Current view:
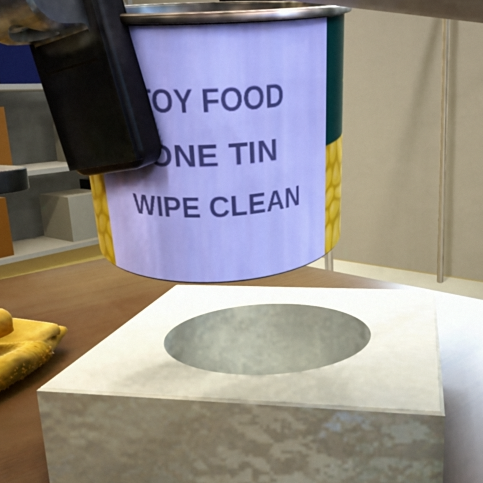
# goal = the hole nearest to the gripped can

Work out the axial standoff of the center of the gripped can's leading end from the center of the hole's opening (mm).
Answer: 36.0 mm

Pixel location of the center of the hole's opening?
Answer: (267, 333)

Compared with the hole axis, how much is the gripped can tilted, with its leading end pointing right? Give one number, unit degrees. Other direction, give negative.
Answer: 0

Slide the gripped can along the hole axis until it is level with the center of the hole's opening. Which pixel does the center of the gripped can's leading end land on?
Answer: (229, 360)

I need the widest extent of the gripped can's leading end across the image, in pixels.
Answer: 240 px

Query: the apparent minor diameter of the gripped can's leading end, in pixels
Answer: 86 px

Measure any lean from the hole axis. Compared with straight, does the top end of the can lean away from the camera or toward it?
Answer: toward

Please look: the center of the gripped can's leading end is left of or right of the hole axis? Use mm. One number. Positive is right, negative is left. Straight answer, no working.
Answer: -11.7

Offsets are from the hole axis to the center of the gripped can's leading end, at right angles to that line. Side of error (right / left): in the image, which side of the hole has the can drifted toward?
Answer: Left

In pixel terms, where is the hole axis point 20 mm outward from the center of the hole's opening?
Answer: (264, 271)

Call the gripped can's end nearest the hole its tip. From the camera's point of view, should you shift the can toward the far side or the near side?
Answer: The far side

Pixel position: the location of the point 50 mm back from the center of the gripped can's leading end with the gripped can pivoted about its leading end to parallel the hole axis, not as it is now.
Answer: (209, 34)

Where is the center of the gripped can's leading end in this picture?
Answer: (221, 233)

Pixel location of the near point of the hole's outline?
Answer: (272, 374)

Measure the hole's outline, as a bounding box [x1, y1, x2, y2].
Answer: [164, 303, 370, 374]

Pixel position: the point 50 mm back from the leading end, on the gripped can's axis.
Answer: (208, 34)

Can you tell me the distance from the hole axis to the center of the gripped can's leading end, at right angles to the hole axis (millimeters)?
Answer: 23.2 mm
